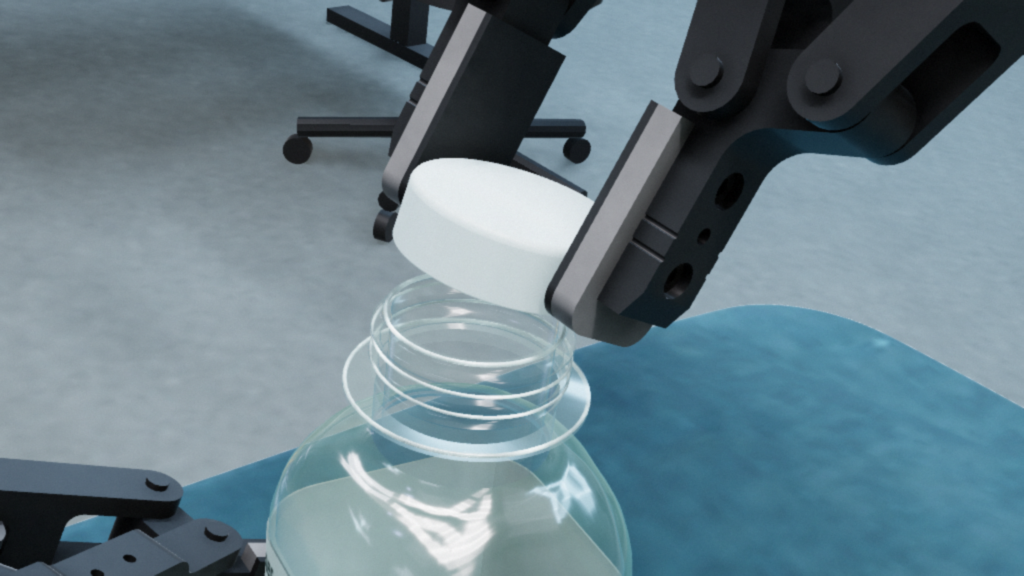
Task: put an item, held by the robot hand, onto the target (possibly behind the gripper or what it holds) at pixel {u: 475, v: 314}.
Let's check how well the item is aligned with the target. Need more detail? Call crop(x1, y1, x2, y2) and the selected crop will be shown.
crop(390, 130, 770, 510)
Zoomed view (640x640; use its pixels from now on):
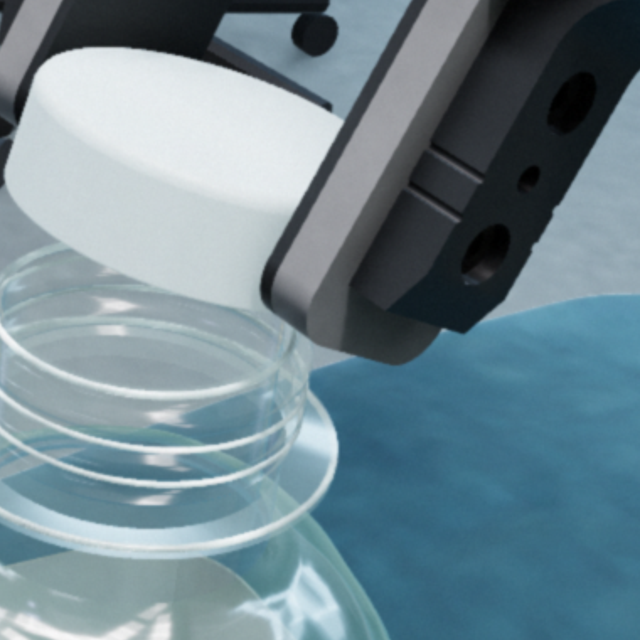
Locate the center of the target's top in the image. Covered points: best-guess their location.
[144, 310]
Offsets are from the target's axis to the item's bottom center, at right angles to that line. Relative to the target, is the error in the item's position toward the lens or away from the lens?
Away from the lens
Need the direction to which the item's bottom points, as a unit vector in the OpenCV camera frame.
[-0.30, 0.88, 0.36]
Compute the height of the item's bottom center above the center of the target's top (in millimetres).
7.8 mm
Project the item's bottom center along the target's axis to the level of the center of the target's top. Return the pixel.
[179, 288]
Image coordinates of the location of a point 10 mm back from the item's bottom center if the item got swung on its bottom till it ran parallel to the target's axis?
[198, 135]
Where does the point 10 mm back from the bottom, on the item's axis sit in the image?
[216, 135]
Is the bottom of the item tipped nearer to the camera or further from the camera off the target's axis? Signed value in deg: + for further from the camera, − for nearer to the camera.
-6.4
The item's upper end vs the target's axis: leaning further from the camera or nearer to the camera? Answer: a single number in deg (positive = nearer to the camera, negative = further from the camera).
-6.4
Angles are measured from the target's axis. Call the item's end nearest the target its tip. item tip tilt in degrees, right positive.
-10.3
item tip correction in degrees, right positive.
10.3
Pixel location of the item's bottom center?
[187, 223]
